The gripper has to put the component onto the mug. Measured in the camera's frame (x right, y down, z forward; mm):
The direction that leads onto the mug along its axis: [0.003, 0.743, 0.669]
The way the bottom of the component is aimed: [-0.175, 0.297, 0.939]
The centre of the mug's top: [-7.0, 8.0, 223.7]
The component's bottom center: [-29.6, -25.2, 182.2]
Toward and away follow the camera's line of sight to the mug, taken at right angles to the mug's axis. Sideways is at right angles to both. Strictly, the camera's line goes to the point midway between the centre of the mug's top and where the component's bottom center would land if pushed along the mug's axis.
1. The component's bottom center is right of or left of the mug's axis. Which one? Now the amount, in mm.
Left, 23.4 mm

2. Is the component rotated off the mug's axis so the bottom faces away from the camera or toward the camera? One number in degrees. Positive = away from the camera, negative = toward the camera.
31

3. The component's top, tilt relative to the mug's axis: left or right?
Right

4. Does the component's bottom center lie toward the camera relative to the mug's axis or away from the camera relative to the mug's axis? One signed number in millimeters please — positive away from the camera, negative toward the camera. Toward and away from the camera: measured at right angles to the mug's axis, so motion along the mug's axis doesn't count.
-5.9
